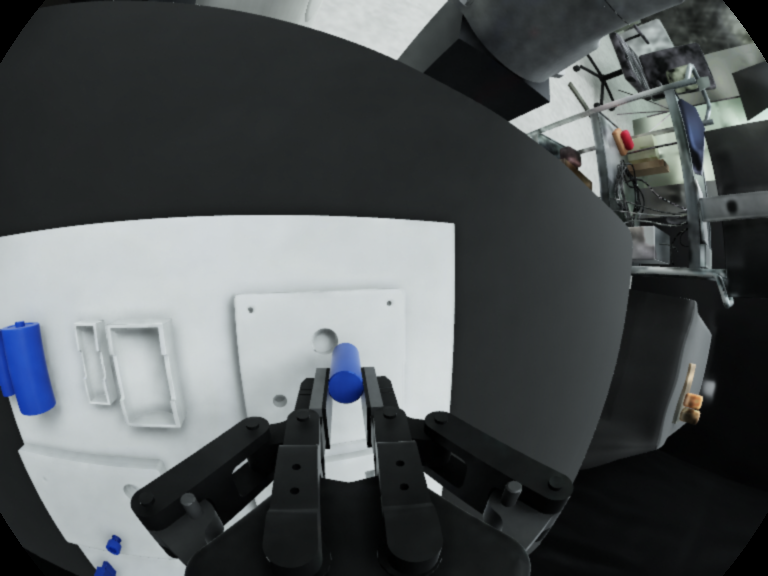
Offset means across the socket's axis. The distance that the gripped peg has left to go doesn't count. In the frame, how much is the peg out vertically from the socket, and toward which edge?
5.2 mm, toward the bottom edge

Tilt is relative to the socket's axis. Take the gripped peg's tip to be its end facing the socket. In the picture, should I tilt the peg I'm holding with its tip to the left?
Yes

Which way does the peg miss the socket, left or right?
right

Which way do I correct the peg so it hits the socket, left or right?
left
